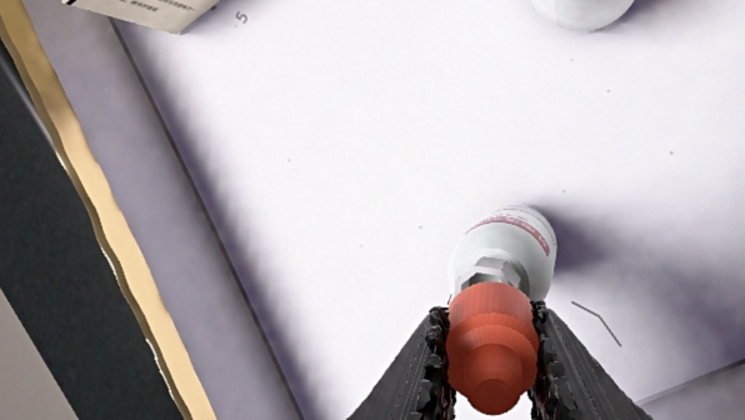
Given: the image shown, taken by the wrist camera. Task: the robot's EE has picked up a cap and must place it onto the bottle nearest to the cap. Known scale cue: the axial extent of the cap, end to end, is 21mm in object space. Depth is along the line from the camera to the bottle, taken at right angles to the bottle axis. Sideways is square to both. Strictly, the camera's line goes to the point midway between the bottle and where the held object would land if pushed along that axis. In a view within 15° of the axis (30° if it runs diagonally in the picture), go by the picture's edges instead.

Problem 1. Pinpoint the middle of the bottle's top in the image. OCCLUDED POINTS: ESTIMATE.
x=484, y=298
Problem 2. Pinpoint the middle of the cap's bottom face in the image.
x=490, y=325
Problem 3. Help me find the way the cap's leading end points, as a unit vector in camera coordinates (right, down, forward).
[-0.02, -0.22, 0.98]
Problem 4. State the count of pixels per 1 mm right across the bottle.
4.7
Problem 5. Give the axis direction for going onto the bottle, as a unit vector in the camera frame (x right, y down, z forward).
[0.16, -0.06, 0.99]
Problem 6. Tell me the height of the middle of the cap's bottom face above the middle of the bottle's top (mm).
8.8 mm
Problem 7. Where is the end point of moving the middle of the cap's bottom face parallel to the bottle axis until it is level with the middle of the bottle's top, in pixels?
x=497, y=310
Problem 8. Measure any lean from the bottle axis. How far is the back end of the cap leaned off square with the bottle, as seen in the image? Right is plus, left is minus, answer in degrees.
13°
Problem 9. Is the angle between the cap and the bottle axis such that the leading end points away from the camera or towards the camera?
towards
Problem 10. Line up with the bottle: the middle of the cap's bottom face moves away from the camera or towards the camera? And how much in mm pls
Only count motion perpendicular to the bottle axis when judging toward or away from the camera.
towards, 1.0 mm
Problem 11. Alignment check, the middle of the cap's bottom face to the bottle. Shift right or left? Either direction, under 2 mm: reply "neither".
left
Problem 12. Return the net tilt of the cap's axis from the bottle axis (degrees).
14°
